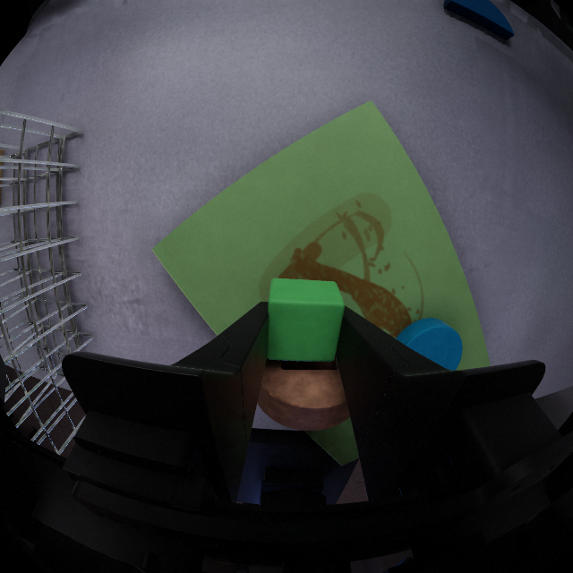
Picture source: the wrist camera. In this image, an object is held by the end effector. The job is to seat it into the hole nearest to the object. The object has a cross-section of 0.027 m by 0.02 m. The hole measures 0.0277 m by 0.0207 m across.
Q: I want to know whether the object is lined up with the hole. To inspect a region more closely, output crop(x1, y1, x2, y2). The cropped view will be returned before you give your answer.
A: crop(230, 270, 420, 460)
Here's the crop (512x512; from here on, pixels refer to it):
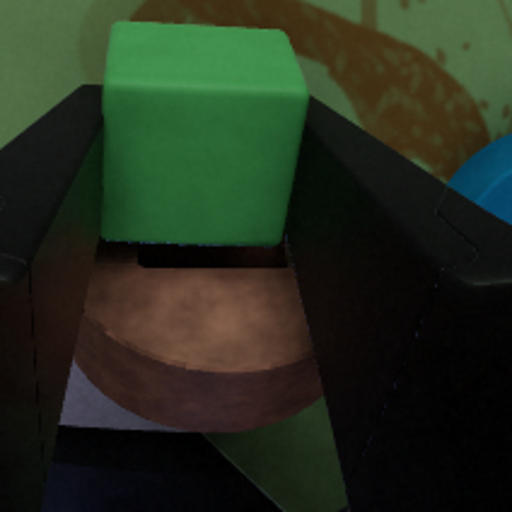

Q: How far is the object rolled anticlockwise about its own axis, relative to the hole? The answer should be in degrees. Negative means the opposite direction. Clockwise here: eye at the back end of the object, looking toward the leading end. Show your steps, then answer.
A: Across its leading end, its midline runs from (102,202) to (272,209)
Matched to the hole, that would run from (102,202) to (272,209)
So it's rolled about 0°
=> 0

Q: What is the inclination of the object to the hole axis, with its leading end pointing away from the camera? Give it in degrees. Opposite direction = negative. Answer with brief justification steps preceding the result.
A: If it were straight, the object would be seen about 43° from end-on
It's seen about 53° from end-on
Its back end leans 53 - 43 = 10° further from the camera, so its leading end points nearer to the camera
=> -10

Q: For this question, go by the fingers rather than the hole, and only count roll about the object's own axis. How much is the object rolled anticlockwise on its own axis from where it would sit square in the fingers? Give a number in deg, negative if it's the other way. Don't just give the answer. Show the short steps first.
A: Across its leading end, its midline runs from (102,202) to (272,209)
Square in the fingers, that would run from (102,202) to (272,208)
So it's rolled about 1° clockwise
=> -1

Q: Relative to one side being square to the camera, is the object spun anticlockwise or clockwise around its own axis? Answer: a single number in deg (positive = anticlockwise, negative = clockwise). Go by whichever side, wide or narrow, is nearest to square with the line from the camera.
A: 6

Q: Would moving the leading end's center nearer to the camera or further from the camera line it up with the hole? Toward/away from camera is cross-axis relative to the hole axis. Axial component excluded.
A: further
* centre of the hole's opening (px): (222,219)
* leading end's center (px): (188,206)
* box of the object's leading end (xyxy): [97, 166, 281, 250]
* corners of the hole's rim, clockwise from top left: (139,174), (295,176), (312,267), (137,267)
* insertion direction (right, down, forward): [-0.02, 0.82, 0.57]
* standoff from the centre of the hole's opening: 6.2 mm
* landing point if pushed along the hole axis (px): (186,232)
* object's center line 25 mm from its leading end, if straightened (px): (198,80)
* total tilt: 10°
